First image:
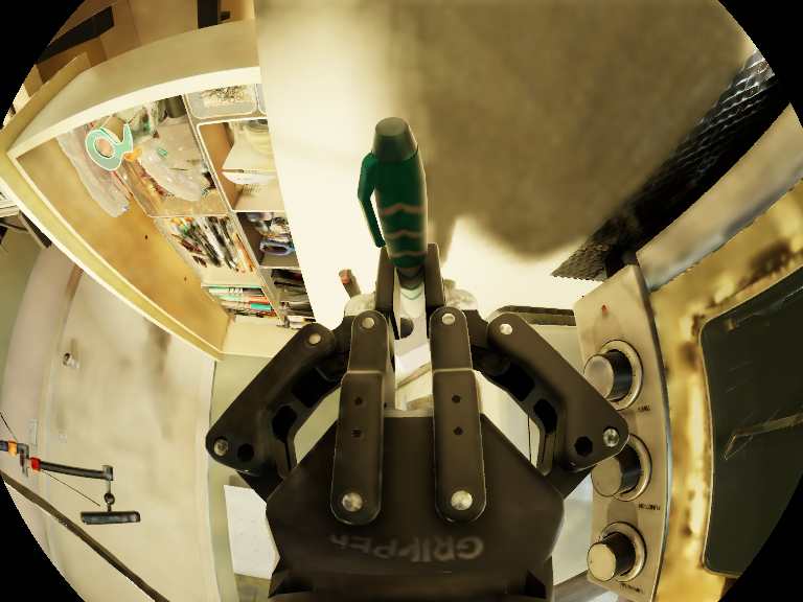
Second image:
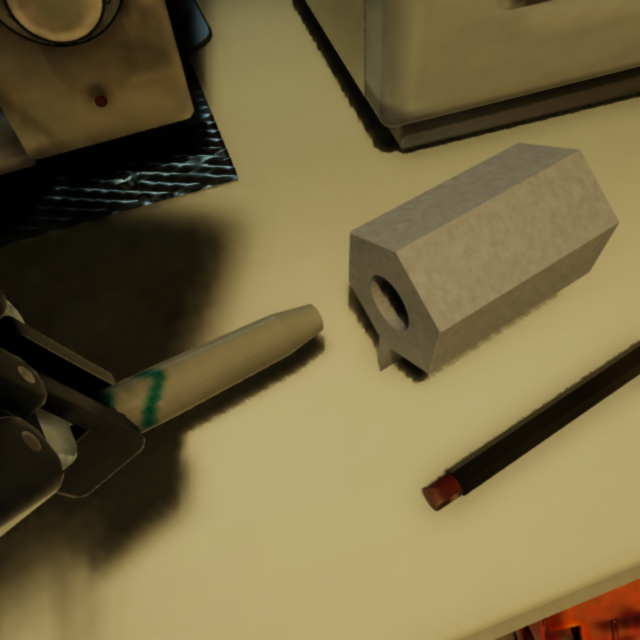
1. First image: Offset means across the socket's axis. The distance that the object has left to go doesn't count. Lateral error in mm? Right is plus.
11 mm
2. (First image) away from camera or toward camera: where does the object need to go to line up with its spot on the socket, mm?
toward camera, 2 mm
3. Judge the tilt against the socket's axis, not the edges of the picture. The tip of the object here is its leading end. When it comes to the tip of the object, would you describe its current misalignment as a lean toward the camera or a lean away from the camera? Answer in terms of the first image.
Away
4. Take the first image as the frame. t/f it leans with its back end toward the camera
true
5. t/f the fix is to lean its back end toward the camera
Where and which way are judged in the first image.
false
